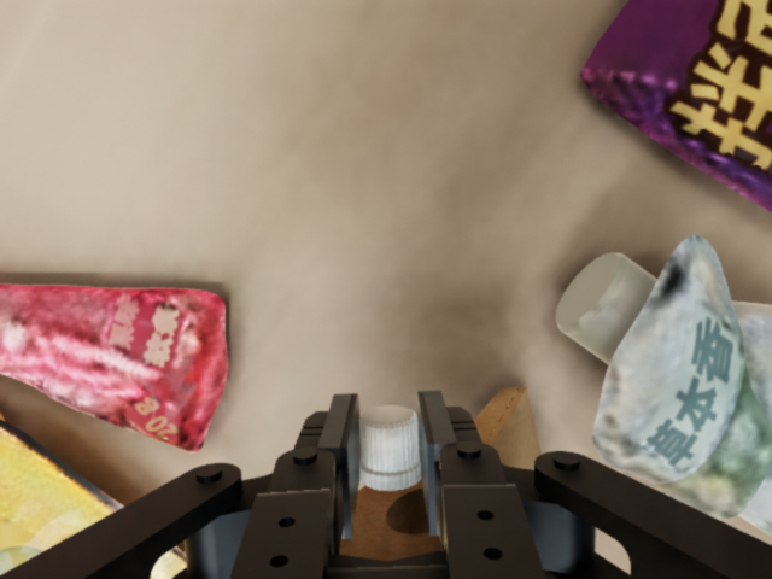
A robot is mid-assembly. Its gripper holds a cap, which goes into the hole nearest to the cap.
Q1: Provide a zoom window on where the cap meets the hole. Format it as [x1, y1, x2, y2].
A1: [290, 349, 520, 579]
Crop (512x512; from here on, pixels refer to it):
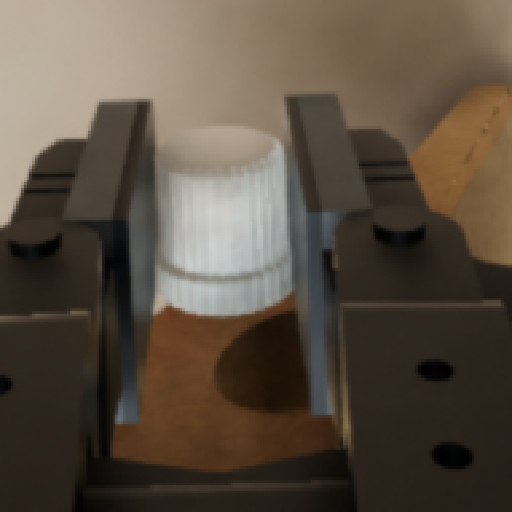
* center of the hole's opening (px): (300, 355)
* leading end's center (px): (225, 283)
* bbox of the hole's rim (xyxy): [214, 305, 388, 412]
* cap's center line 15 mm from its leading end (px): (221, 169)
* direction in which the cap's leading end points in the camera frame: [0.04, 0.99, 0.14]
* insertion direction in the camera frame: [0.25, 0.96, 0.14]
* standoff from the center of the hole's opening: 9.0 mm
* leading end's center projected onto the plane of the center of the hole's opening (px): (243, 347)
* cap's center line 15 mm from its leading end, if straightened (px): (196, 173)
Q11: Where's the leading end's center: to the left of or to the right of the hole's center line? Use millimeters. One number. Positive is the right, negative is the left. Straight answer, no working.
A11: -6.7
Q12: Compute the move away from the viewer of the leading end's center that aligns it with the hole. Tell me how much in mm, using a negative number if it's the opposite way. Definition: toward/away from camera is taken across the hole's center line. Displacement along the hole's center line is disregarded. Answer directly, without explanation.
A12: -5.4
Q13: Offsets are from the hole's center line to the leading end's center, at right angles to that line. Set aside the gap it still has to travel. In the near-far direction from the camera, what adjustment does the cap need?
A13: Move it nearer the camera.
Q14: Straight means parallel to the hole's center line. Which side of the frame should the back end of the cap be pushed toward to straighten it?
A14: Left
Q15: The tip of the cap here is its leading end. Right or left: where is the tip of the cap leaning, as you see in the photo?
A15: left
